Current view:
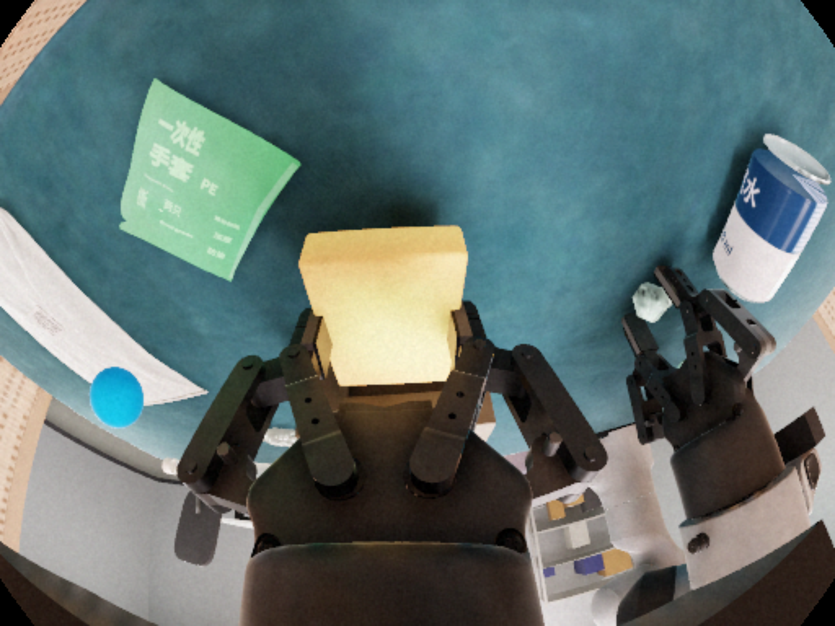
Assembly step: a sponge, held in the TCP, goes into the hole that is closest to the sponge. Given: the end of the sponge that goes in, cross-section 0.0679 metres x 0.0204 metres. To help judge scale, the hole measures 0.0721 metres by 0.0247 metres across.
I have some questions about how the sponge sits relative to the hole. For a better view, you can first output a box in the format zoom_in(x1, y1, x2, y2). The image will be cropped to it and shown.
zoom_in(240, 180, 530, 470)
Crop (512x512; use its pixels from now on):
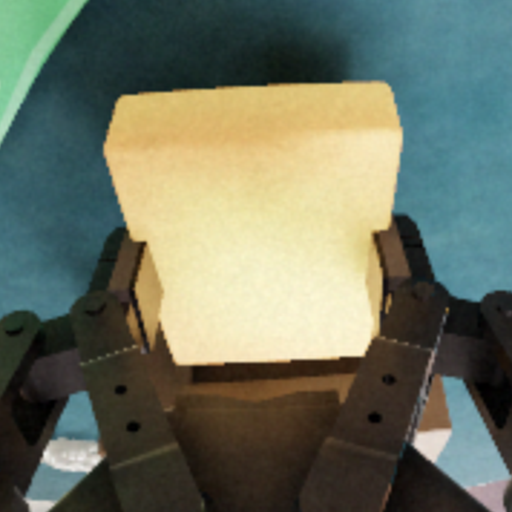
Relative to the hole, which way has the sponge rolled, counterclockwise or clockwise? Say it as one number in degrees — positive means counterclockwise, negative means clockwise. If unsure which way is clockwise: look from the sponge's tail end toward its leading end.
-1.4
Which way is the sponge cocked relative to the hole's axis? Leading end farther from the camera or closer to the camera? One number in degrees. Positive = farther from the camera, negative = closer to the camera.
-0.4
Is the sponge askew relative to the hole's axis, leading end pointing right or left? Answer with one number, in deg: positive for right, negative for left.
0.2
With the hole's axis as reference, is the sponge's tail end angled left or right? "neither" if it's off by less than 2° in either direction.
neither
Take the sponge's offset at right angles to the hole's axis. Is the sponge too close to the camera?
Yes.
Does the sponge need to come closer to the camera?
No.
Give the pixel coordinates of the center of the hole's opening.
(271, 350)
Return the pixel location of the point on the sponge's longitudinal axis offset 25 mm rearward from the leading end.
(265, 297)
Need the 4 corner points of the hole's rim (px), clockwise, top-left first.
(177, 327), (363, 315), (372, 371), (175, 385)
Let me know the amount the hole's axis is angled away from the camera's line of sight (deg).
28.8
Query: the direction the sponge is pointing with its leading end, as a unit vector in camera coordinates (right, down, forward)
[0.01, 0.64, 0.77]
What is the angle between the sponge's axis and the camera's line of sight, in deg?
30.4
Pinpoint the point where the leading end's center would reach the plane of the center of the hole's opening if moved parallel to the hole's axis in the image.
(273, 355)
